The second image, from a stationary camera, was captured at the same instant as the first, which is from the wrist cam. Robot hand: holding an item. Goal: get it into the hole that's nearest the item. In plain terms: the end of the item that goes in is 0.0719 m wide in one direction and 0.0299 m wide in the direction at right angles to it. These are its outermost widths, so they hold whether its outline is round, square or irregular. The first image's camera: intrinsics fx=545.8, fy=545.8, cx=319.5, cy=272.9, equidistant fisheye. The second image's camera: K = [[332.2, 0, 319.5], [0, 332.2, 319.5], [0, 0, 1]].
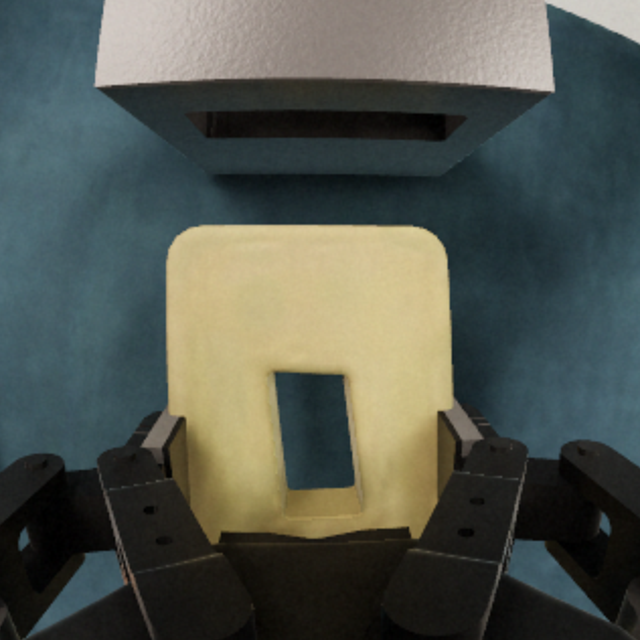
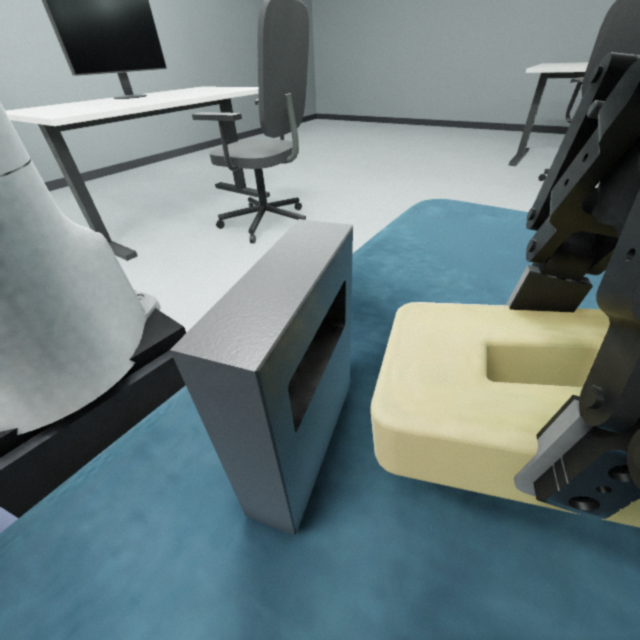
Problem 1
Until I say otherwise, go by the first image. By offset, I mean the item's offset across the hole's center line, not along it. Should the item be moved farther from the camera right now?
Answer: No
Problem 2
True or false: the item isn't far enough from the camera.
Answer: False
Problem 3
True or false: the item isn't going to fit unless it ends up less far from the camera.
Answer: True
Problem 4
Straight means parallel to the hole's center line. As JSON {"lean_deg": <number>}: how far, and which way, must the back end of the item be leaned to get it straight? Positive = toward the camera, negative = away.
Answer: {"lean_deg": -7}
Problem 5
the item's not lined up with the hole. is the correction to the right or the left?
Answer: to the right
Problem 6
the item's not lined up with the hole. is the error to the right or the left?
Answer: to the left
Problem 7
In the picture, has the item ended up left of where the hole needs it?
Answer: Yes
